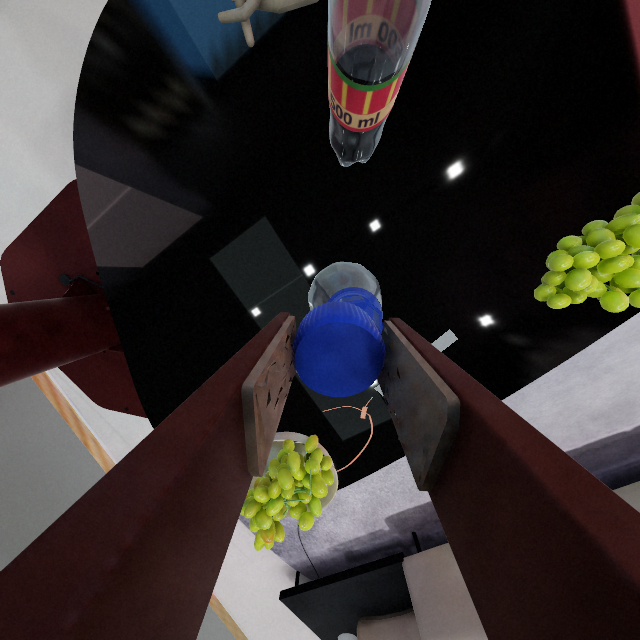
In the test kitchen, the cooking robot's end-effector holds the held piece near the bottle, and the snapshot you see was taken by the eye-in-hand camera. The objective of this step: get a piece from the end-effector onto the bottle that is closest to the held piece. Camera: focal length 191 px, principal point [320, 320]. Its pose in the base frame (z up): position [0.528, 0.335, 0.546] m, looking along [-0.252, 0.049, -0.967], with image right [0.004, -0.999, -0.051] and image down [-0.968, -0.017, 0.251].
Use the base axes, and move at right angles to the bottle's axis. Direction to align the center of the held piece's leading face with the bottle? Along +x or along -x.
+x

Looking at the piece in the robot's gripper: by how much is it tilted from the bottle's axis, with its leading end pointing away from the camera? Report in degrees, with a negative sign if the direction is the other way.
-6

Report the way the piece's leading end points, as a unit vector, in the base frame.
[0.12, 0.00, -0.99]

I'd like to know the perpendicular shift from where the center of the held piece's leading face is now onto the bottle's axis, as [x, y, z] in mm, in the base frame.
[1.2, -9.6, 0.0]

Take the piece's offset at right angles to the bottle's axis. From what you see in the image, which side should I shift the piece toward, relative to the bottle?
The right

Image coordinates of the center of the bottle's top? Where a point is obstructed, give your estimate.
[356, 325]

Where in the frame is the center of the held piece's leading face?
[336, 339]

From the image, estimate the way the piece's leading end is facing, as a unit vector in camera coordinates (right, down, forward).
[0.05, -0.36, 0.93]

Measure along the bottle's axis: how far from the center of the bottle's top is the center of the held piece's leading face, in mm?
15 mm

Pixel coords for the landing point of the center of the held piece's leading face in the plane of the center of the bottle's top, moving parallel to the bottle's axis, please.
[335, 327]
